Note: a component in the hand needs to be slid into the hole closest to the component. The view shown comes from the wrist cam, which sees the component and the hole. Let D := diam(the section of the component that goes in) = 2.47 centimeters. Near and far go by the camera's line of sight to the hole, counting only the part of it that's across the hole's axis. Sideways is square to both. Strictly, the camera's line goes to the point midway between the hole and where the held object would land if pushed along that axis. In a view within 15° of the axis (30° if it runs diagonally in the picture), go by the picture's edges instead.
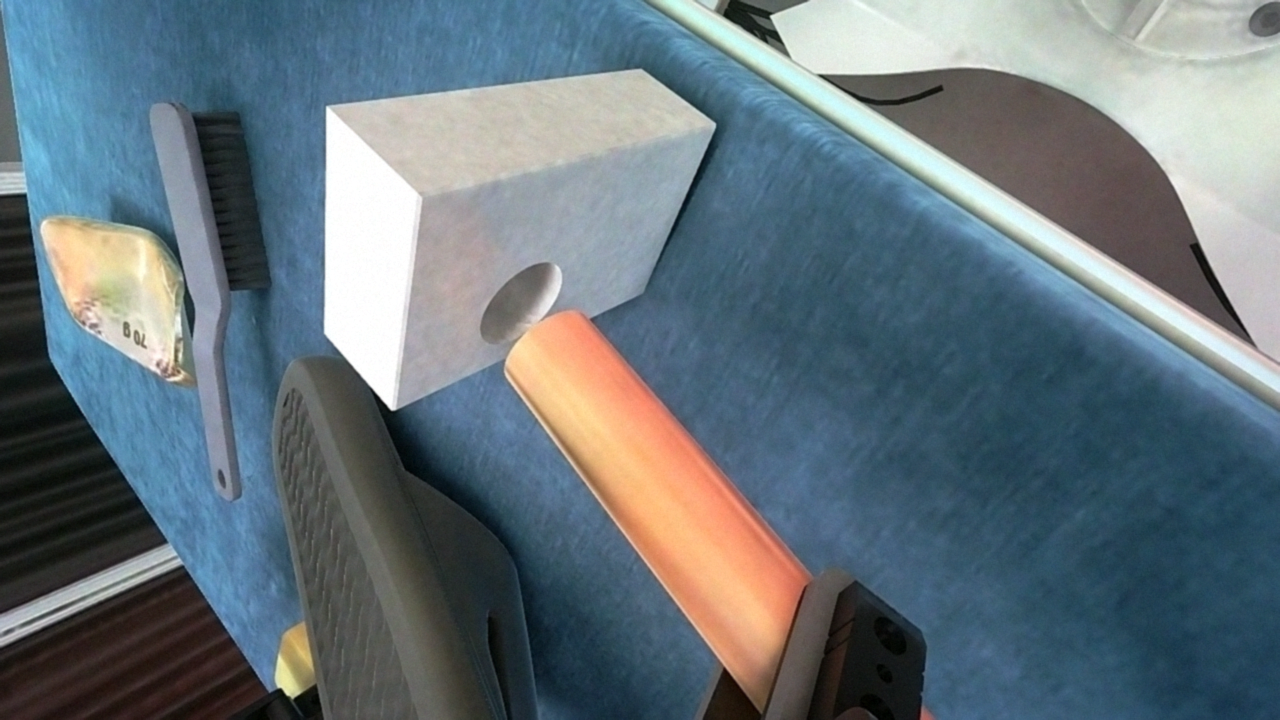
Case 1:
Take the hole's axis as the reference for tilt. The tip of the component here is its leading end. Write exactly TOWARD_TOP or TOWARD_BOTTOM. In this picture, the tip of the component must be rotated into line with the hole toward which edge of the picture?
TOWARD_BOTTOM

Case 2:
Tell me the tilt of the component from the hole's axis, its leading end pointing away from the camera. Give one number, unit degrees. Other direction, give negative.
2.4

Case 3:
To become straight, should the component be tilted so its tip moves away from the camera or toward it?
It should be tilted so its tip moves toward the camera.

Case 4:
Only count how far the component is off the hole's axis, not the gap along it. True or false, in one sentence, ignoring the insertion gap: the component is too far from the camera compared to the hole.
True, it is too far from the camera.

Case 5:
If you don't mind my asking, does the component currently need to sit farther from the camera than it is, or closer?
closer

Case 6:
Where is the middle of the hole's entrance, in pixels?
(522, 304)

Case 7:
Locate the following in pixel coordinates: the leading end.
(545, 345)

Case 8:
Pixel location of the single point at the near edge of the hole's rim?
(503, 285)

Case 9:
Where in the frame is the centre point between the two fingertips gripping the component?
(808, 664)

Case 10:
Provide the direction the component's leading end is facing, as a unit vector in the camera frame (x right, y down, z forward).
[-0.61, -0.70, 0.36]

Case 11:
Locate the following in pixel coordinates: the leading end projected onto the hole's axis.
(552, 332)

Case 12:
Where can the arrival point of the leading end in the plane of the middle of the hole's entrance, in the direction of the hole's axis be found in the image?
(517, 317)
